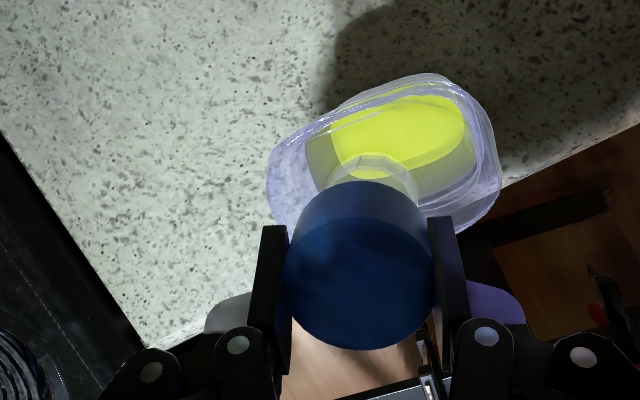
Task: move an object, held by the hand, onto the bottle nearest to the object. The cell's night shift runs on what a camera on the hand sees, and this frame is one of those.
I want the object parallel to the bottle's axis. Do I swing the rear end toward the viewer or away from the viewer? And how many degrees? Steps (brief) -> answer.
Leading end at (361, 241)
20 mm back along its center line: (359, 276)
If it were straight, that would be at (355, 265)
The difference has a component of 10.8 px away from the viewer
At about 3.39 px/mm, that's 10.8 / 3.39 = 3.2 mm
Its rear end leans asin(3.2 / 20) = 9° that way, so its leading end points toward the viewer
Final answer: toward, 9°
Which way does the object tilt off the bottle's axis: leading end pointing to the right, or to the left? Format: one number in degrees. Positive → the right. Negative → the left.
-5
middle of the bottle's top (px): (367, 214)
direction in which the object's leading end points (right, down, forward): [0.09, -0.42, 0.90]
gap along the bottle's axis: 29.5 mm
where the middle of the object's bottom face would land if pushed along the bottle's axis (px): (367, 215)
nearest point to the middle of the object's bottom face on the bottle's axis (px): (361, 240)
